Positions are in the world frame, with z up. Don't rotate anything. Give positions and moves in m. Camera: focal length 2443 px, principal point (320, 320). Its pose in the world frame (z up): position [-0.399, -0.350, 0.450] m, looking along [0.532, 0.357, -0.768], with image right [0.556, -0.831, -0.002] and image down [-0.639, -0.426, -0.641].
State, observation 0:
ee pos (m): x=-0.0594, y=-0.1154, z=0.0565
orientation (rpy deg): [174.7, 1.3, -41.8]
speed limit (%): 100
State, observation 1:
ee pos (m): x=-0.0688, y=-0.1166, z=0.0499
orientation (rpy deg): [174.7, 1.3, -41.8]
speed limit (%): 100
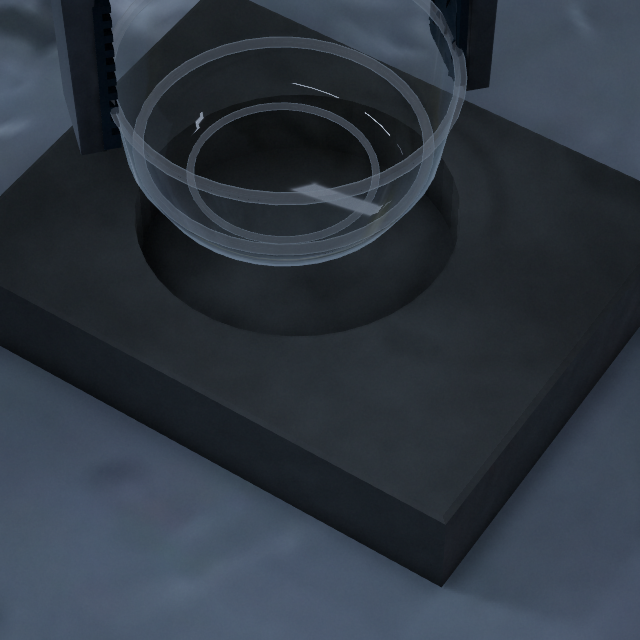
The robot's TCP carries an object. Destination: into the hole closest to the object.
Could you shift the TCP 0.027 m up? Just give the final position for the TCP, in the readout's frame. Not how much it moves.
x=-0.0688, y=-0.1166, z=0.0769
